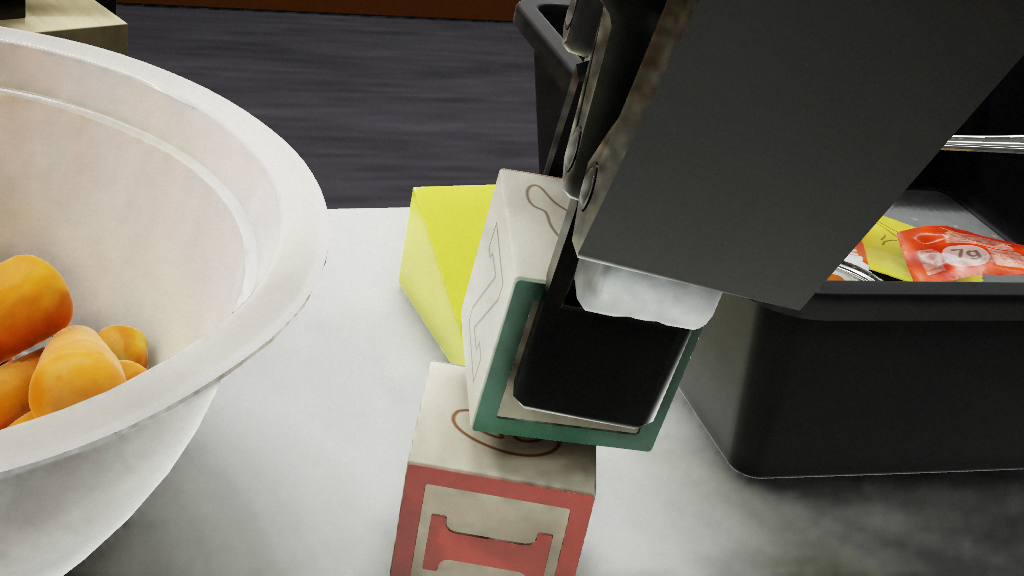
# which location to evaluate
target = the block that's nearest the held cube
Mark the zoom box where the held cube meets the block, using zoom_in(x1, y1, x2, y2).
zoom_in(290, 106, 760, 576)
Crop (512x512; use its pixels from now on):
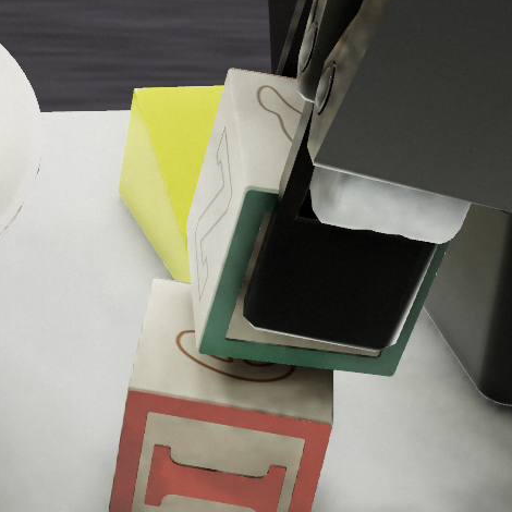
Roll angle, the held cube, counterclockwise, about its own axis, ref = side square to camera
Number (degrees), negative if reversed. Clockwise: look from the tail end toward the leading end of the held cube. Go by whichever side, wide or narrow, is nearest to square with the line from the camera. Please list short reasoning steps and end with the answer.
Across its leading end, its midline runs from (190,284) to (376,309)
Square to the camera, that would run from (193,265) to (377,328)
So it's rolled about 18° counterclockwise
Answer: 18
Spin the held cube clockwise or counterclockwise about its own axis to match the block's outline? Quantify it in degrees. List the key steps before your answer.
Across its leading end, its midline runs from (190,284) to (376,309)
Matched to the block, that would run from (190,273) to (378,320)
So it's rolled about 10° counterclockwise
Answer: clockwise, 10 degrees
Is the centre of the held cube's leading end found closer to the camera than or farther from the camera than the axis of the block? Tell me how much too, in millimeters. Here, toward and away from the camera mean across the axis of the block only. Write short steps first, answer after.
Leading end at (284,297), block at (238,345)
Gap along the axis ≈ 6.1 mm
Pushed straight on, it lands at (277,330)
Its miss has a component of 23.4 px farther from the camera
Scale that way ≈ 3.69 px/mm
Offset = 23.4 / 3.69 = 6.3 mm
Answer: farther, 6.3 mm
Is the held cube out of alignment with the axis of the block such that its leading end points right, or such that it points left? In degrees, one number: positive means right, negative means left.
-5
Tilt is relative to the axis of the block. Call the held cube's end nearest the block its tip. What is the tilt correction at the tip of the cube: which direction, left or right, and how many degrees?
Right, 5°
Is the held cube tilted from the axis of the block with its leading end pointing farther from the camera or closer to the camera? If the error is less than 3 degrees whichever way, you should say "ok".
farther
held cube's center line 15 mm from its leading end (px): (311,220)
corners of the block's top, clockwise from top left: (152,274), (335,307), (335,426), (126,389)
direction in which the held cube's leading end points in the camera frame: [-0.24, 0.79, 0.56]
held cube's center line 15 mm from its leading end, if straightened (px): (303,212)
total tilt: 8 degrees
